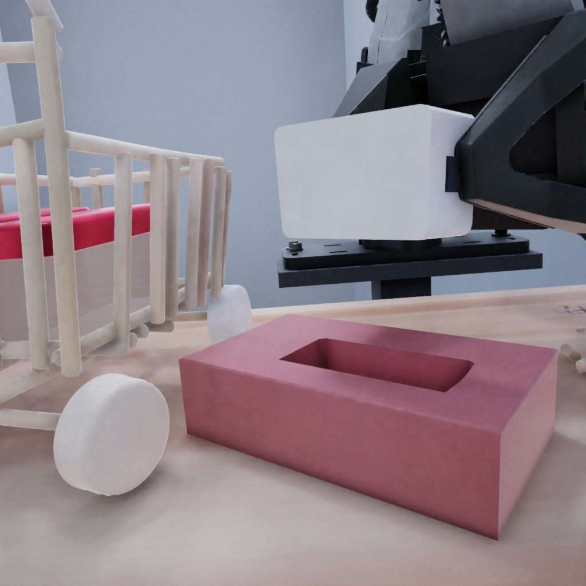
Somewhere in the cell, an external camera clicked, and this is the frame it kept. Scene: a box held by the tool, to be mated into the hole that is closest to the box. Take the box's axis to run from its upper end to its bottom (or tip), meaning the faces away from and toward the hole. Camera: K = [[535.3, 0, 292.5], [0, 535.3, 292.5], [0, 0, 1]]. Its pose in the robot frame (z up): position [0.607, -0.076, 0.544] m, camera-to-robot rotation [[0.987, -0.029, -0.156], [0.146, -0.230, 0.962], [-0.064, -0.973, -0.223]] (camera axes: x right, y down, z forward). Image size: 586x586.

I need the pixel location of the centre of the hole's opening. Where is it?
(374, 360)
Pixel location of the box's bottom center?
(370, 238)
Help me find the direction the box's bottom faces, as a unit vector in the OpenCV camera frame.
[0.01, 0.99, 0.16]
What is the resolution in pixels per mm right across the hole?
3.5
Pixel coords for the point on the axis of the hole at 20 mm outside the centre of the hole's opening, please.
(372, 294)
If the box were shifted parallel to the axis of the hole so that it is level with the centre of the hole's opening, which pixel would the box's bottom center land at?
(374, 360)
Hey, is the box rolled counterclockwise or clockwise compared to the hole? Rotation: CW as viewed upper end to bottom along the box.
clockwise
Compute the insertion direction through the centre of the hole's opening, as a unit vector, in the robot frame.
[0.00, 0.00, -1.00]
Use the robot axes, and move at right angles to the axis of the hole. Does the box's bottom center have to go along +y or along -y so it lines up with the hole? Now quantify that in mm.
-y, 0.2 mm
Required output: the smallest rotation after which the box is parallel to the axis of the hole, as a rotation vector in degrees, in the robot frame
[4, -2, 0]
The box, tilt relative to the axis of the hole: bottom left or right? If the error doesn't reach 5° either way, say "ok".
ok
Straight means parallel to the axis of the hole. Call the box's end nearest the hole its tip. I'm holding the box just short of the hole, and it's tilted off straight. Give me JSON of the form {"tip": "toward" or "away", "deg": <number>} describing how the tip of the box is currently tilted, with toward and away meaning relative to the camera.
{"tip": "toward", "deg": 4}
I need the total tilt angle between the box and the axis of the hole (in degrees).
5°
